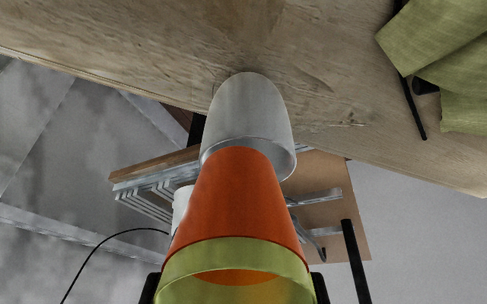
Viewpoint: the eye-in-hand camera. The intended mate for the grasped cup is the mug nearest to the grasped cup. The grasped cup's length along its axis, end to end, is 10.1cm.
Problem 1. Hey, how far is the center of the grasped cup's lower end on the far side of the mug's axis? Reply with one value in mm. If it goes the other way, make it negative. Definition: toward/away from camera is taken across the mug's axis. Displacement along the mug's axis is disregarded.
-23
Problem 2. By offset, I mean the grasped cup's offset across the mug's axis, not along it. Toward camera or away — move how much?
23 mm away from the camera.
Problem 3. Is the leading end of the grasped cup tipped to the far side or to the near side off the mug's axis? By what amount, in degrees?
far side, 20 degrees
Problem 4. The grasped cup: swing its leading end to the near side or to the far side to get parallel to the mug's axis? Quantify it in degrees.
near side, 20 degrees
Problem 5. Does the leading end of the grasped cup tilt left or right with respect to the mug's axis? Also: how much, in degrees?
left, 1 degree
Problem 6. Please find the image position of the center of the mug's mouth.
(247, 167)
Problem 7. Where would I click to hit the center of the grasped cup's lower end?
(237, 174)
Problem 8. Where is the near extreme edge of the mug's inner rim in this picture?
(248, 138)
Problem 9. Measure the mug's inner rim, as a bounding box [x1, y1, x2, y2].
[201, 138, 293, 187]
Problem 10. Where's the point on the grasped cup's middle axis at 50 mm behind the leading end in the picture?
(236, 223)
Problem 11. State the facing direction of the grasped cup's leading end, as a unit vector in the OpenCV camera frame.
[-0.01, -0.57, 0.82]
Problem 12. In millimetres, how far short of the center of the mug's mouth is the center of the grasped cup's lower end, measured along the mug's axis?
22 mm
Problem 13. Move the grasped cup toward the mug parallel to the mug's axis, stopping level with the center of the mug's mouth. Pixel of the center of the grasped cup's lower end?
(238, 152)
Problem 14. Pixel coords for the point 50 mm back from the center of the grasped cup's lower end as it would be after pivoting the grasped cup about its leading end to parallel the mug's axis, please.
(235, 235)
